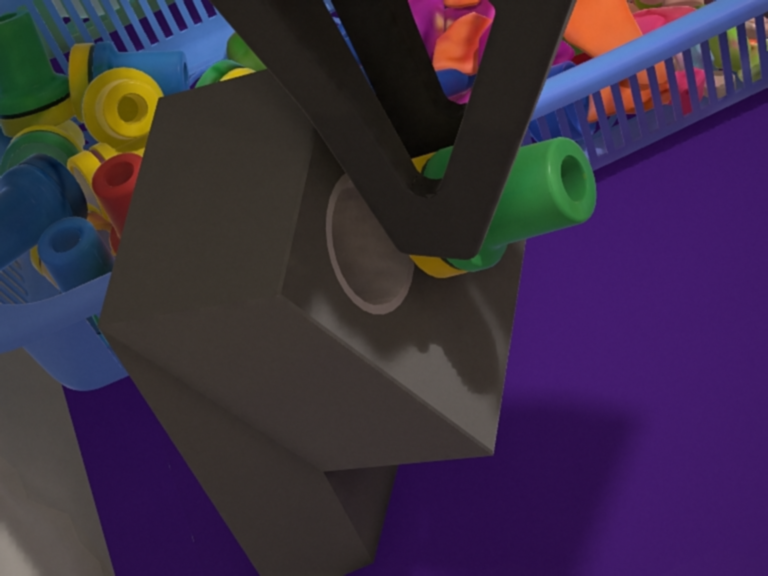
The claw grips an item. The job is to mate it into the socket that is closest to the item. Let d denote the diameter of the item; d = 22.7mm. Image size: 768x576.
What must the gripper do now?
Swing the item's tail end 3.6 degrees toward the bottom of the picture, pivoting on its leading end. Shift the item 2.1 mm toward the bottom of the picture and 9.7 mm nearer to the camera. Then guide it straight in.
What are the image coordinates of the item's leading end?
[429, 218]
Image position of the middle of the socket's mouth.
[371, 240]
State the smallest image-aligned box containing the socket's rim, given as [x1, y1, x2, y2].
[331, 177, 409, 305]
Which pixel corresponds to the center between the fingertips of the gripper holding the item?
[448, 216]
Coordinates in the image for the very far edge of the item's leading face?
[463, 211]
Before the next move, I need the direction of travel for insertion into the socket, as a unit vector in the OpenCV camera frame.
[-0.81, 0.13, 0.58]
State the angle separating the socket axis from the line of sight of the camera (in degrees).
54.7
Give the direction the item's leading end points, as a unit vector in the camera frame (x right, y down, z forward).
[-0.78, 0.19, 0.59]
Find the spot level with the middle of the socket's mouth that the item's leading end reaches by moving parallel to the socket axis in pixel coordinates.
[399, 223]
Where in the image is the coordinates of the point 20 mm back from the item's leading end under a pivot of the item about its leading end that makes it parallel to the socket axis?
[522, 200]
